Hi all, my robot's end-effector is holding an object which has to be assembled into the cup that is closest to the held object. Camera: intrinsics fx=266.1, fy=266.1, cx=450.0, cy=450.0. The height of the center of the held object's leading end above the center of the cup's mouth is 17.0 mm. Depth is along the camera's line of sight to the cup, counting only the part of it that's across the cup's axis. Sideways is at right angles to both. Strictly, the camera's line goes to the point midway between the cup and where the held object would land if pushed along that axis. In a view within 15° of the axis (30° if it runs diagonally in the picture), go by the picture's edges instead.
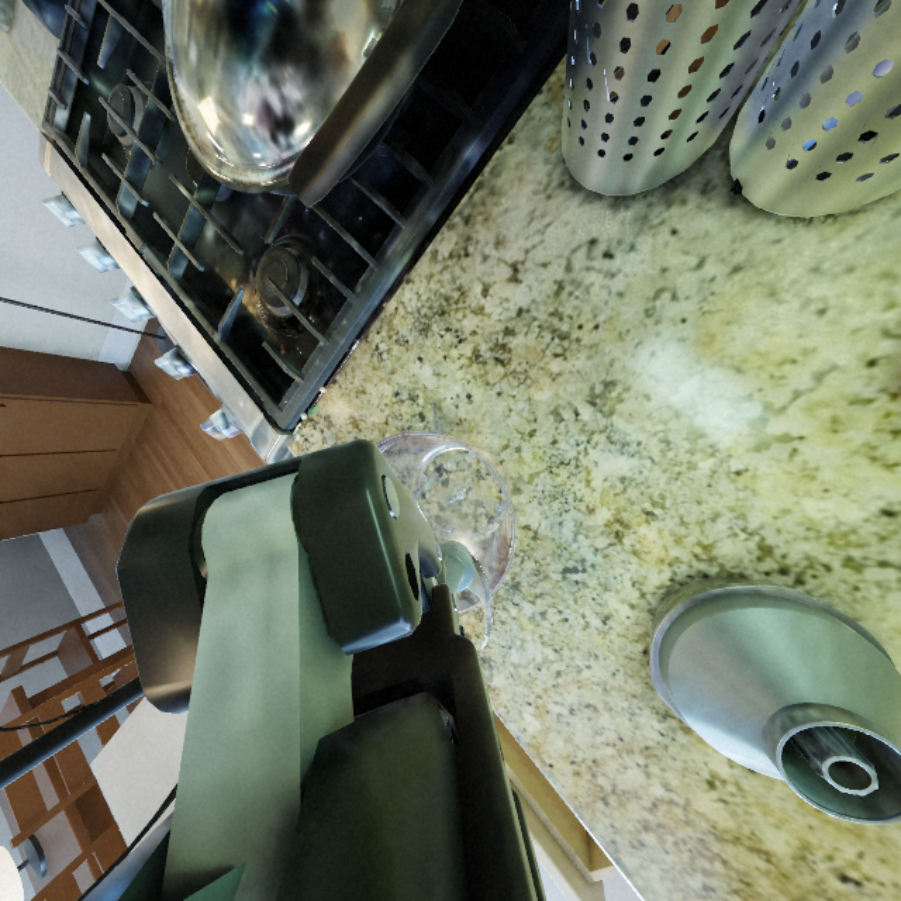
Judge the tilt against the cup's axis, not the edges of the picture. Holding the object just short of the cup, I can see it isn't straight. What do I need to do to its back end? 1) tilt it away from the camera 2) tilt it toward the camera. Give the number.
1

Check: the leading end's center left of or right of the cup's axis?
right

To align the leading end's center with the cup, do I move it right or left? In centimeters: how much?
3.28 cm left
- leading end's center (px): (453, 561)
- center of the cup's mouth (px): (419, 524)
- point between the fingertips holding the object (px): (430, 604)
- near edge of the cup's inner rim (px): (478, 458)
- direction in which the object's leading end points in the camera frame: [0.20, -0.03, 0.98]
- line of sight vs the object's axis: 27°
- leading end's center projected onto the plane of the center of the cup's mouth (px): (461, 549)
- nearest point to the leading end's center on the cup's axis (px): (408, 533)
